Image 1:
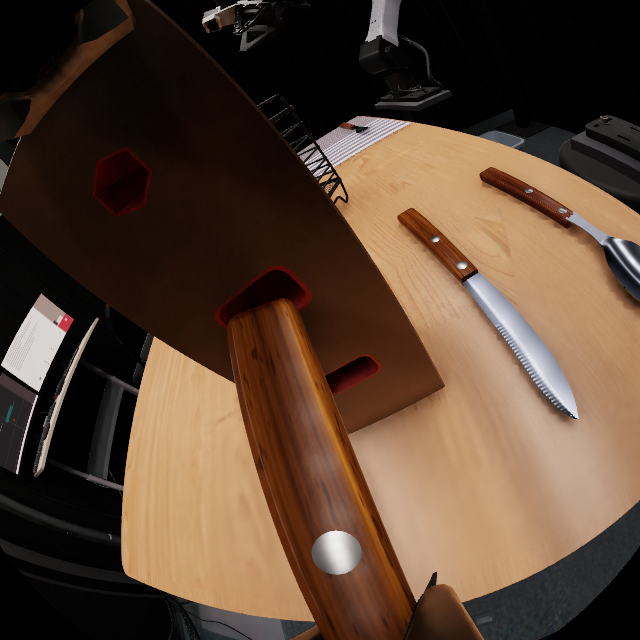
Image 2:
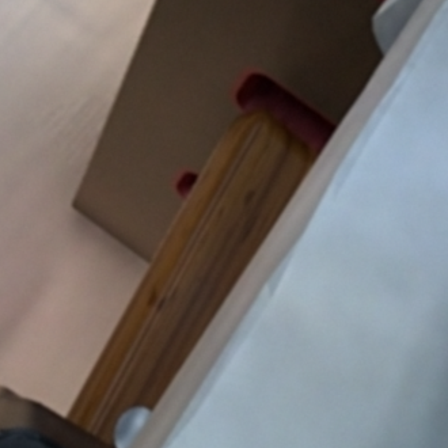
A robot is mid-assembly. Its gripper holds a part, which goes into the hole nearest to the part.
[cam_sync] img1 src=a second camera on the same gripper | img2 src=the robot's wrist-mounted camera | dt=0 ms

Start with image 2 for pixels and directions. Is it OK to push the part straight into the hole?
No. Tilt the part's tail end 6° to the left and 7° nearer to the camera, pivoting on its leading end. Roll it 24° anticlockwise, as seen from its tail end. Then guide it straight in.
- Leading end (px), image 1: (260, 312)
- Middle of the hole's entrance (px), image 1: (262, 307)
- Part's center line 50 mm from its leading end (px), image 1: (327, 519)
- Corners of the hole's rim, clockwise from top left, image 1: (213, 315), (278, 264), (313, 299), (250, 341)
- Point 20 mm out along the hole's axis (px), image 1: (265, 368)
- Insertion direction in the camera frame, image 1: [-0.18, -0.68, 0.71]
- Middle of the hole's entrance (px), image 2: (295, 124)
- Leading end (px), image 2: (288, 131)
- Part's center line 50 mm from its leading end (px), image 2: (141, 394)
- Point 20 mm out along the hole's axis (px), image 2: (234, 210)
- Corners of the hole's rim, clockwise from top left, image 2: (253, 65), (365, 147), (333, 178), (230, 101)
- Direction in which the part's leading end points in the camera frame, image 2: [0.46, -0.80, 0.38]
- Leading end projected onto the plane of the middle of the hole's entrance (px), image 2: (294, 122)
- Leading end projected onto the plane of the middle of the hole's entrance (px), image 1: (260, 307)
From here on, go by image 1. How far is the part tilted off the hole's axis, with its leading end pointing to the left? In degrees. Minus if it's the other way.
+9
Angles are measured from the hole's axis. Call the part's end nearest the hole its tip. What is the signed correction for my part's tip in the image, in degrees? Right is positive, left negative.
9°
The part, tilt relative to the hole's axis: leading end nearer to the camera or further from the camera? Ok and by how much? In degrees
Nearer, 1°
